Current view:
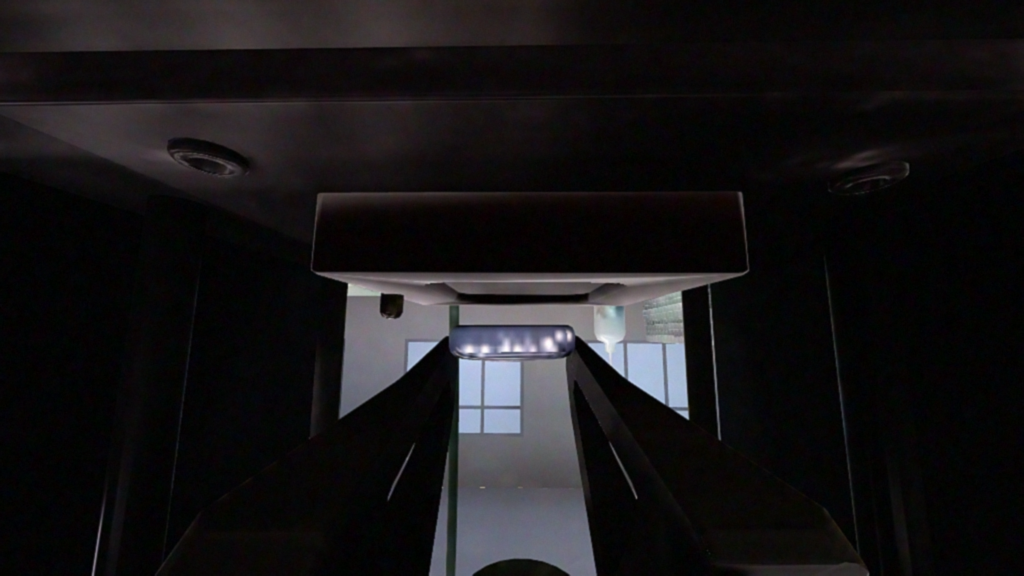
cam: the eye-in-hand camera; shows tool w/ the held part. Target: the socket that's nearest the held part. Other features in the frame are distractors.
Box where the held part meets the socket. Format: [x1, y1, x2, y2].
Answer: [360, 140, 690, 470]
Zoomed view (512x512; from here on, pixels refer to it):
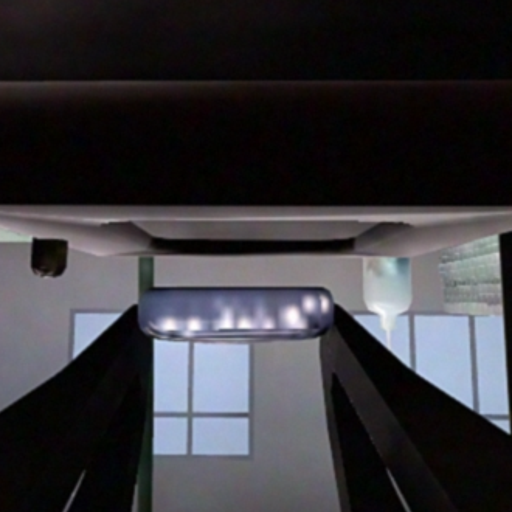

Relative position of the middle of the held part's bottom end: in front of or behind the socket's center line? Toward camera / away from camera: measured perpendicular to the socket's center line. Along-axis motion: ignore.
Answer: Behind

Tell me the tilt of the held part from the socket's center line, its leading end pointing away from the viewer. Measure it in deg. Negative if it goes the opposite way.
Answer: 0

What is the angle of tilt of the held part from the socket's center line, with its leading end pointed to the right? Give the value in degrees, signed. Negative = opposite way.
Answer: -1

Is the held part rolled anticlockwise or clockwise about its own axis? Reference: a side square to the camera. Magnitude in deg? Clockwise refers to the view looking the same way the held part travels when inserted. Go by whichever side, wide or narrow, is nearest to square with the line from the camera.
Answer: Clockwise, 2°

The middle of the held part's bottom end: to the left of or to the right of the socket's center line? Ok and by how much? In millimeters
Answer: Left, 4.2 mm

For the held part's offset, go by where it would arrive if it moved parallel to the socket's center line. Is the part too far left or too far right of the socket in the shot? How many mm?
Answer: Left, 4.2 mm
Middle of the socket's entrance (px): (254, 241)
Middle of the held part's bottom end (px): (233, 288)
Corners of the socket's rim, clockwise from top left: (84, 220), (432, 221), (355, 253), (151, 252)
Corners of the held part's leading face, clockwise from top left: (132, 286), (341, 286), (302, 289), (159, 290)
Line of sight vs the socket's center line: 84°
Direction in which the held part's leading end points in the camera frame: [0.00, -0.99, 0.13]
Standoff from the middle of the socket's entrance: 8.4 mm
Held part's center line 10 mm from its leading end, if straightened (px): (233, 333)
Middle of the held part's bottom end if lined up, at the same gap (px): (254, 286)
